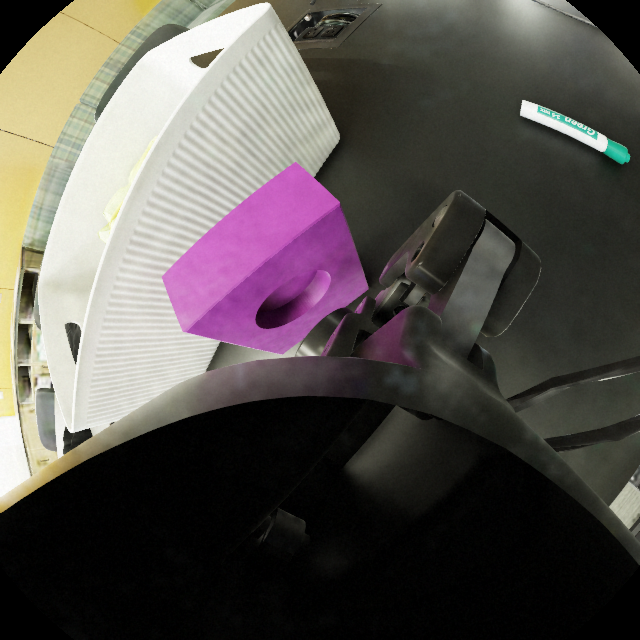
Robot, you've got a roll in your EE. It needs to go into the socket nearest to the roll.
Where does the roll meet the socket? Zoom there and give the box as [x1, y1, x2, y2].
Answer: [230, 230, 410, 410]
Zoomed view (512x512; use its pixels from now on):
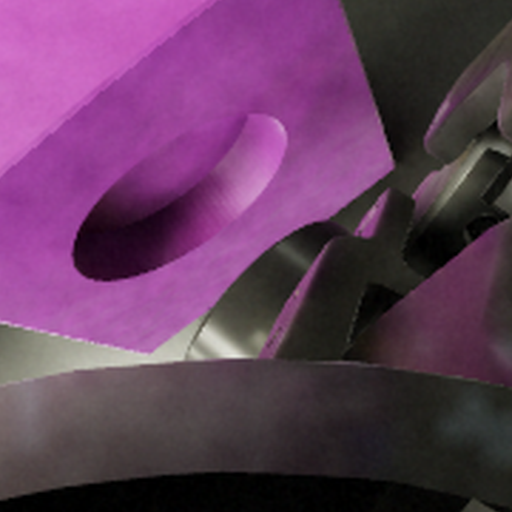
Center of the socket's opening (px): [183, 203]
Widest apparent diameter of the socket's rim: 251 px
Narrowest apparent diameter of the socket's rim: 103 px
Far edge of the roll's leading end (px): [287, 345]
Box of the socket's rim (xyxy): [72, 113, 286, 281]
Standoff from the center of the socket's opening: 29.9 mm
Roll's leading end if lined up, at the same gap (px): [262, 317]
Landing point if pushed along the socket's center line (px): [184, 202]

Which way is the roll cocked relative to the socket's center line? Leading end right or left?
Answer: Left

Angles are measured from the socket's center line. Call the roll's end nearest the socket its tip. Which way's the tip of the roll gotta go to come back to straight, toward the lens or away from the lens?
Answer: Toward
